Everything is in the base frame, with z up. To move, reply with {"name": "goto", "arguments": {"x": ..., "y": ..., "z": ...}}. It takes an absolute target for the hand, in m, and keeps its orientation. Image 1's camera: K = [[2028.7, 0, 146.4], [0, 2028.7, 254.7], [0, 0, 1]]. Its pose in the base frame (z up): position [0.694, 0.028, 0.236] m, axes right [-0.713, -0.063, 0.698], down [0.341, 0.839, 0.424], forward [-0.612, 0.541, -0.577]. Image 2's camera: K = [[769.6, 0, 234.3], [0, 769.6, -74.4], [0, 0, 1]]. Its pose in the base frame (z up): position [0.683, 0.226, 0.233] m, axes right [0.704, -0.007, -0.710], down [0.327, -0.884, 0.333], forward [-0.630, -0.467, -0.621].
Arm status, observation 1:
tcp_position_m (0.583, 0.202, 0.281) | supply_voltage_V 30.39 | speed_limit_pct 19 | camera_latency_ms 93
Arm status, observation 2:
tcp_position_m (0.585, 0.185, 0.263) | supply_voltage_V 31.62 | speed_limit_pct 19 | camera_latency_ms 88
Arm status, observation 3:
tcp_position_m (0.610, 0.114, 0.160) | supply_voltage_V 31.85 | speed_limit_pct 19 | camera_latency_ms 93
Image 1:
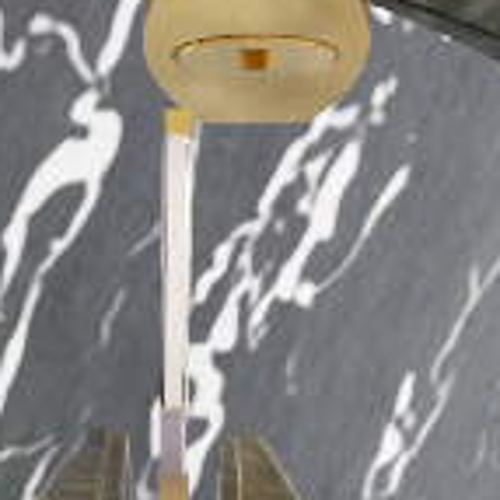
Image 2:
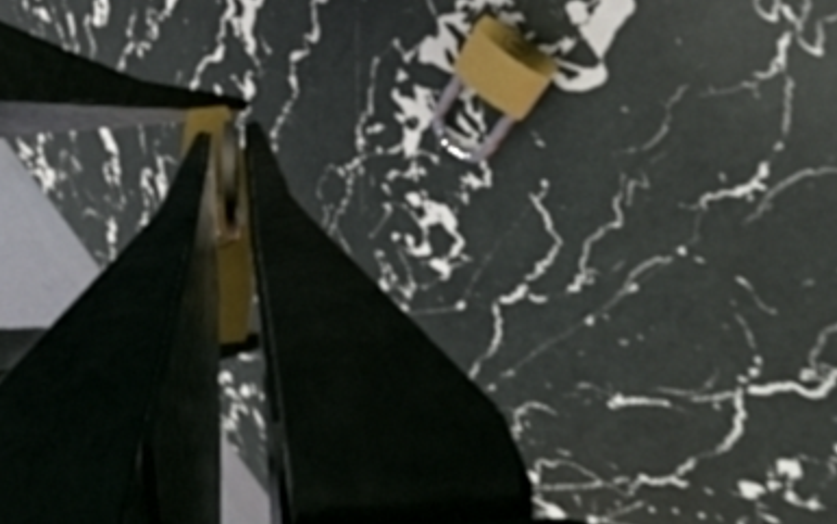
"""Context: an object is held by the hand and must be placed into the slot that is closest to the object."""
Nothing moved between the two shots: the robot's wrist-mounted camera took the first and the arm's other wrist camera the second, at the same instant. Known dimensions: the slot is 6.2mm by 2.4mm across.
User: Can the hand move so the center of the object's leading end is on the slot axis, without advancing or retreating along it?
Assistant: {"name": "goto", "arguments": {"x": 0.606, "y": 0.114, "z": 0.164}}
